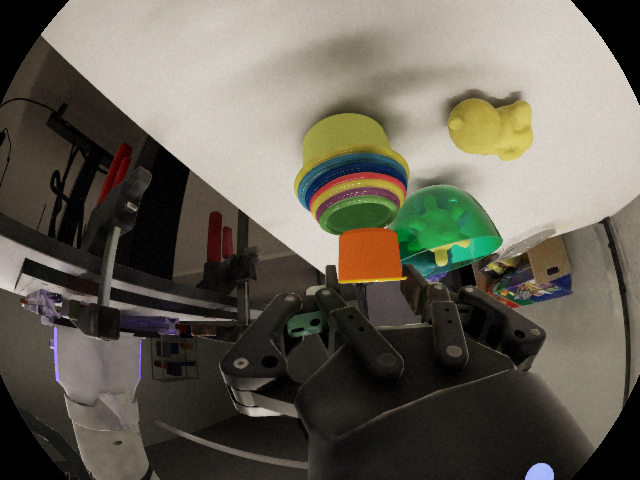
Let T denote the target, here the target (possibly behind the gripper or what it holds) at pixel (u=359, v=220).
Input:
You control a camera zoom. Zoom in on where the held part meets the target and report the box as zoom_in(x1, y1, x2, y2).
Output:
zoom_in(290, 160, 440, 310)
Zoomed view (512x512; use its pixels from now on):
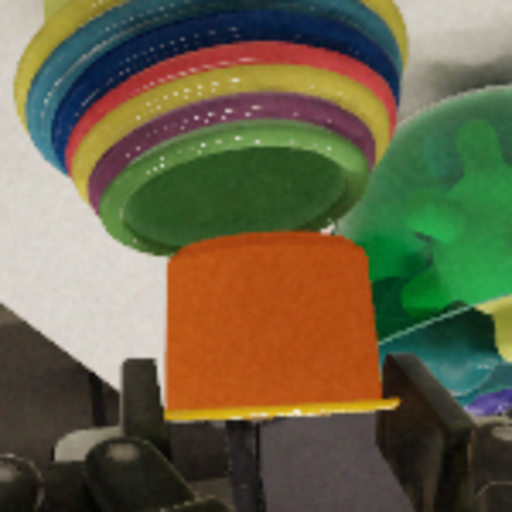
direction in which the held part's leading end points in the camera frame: [-0.03, -0.99, 0.16]
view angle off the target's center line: 65°
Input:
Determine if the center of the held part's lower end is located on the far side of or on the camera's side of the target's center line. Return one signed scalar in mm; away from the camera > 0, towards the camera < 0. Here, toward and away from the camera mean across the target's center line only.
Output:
10.4
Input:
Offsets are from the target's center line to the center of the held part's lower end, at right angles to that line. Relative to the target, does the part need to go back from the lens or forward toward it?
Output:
Forward toward the lens, 10.4 mm.
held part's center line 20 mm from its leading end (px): (271, 345)
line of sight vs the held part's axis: 80°
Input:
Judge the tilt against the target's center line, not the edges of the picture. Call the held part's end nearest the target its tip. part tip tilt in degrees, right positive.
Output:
7
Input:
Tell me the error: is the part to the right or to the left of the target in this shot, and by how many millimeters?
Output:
To the right, 4.1 millimeters
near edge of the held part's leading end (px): (261, 230)
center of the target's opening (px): (237, 207)
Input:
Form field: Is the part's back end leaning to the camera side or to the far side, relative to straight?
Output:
The back end leans 12° to the far side.
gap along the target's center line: 5.8 mm
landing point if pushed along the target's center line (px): (261, 224)
